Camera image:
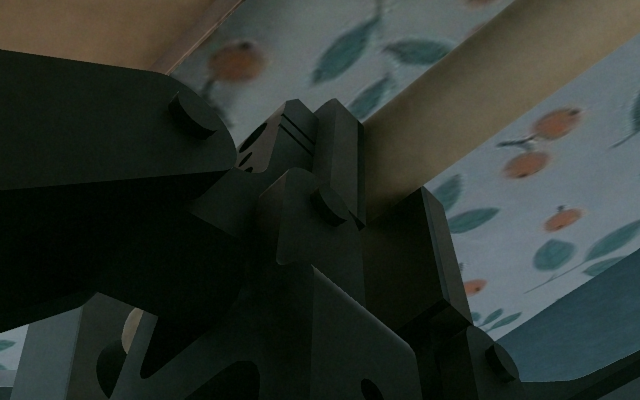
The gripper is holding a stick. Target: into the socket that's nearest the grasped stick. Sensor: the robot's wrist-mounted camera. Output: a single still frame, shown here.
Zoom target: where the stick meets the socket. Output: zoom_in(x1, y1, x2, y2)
zoom_in(0, 180, 220, 400)
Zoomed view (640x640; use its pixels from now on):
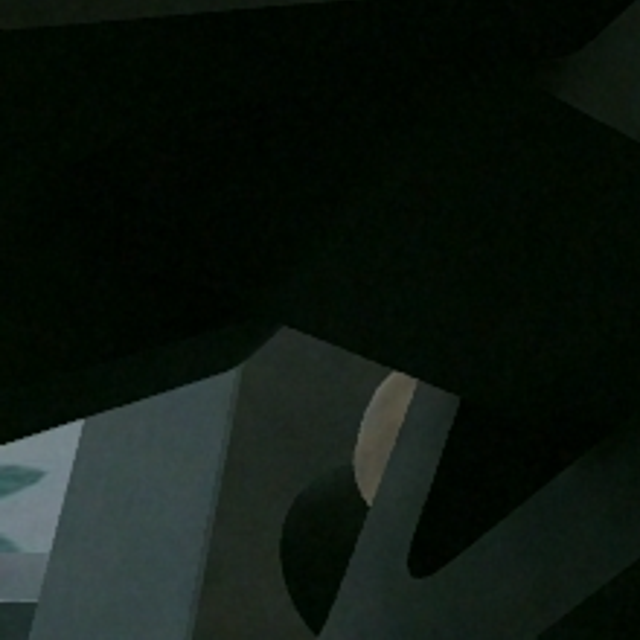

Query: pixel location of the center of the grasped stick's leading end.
[409, 474]

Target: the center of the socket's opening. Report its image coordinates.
[382, 566]

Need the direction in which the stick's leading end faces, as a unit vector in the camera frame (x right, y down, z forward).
[-0.70, 0.54, 0.47]

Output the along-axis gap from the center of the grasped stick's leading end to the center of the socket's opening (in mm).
12.8

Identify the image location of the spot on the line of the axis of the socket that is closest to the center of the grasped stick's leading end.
[468, 500]

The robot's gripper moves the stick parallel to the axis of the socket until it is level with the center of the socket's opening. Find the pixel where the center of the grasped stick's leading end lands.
[323, 543]

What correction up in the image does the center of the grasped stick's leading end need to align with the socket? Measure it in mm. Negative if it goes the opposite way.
-4.6

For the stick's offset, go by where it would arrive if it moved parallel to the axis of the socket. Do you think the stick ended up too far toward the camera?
Yes

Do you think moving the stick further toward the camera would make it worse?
Yes
